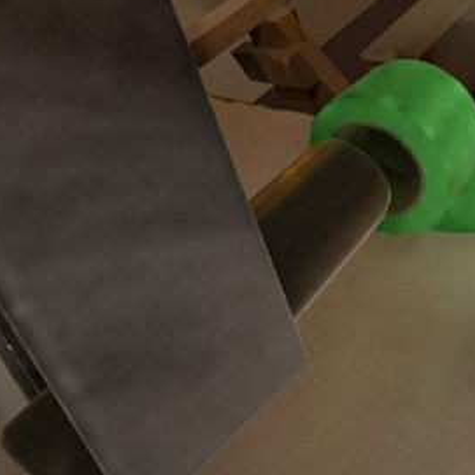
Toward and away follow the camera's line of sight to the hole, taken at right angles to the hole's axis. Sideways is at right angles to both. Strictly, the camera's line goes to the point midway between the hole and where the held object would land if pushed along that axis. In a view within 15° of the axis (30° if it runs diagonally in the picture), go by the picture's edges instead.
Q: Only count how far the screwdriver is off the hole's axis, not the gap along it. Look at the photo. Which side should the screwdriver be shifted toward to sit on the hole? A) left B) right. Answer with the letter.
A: B

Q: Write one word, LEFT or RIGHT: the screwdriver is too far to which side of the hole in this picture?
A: LEFT

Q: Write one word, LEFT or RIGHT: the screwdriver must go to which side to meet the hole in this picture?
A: RIGHT

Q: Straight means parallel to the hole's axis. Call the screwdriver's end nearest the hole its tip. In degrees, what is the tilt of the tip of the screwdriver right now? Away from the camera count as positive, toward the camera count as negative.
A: -10°
